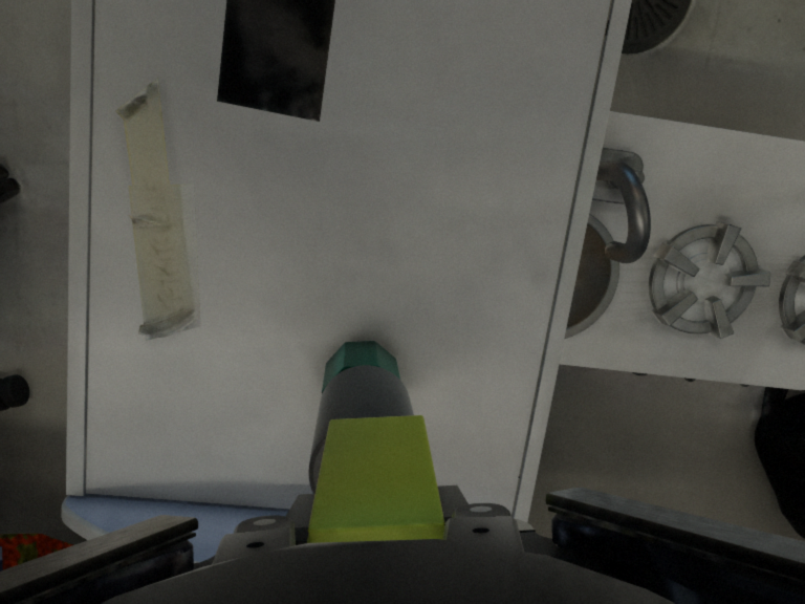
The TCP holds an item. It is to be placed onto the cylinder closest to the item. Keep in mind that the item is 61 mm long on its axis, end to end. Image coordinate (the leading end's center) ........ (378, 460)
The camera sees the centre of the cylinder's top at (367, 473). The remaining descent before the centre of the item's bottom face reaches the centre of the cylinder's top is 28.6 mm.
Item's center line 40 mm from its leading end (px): (379, 533)
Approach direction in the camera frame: [-0.08, -0.23, 0.97]
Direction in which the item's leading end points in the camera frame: [-0.04, -0.20, 0.98]
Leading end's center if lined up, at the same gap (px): (369, 518)
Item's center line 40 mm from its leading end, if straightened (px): (384, 538)
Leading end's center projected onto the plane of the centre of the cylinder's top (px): (375, 422)
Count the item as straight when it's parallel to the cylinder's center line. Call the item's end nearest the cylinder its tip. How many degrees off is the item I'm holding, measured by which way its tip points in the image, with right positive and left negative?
2°
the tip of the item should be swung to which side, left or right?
left
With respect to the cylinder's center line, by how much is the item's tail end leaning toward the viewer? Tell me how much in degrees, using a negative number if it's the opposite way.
2
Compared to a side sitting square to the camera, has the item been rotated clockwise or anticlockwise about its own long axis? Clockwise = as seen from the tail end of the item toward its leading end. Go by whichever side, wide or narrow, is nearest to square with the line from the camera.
Anticlockwise
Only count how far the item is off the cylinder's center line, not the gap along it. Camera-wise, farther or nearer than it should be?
Nearer
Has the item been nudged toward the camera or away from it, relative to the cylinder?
Toward it
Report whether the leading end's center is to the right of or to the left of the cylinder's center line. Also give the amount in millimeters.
Right, 4.1 mm
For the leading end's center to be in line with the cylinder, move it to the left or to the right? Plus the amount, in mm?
Left, 4.1 mm
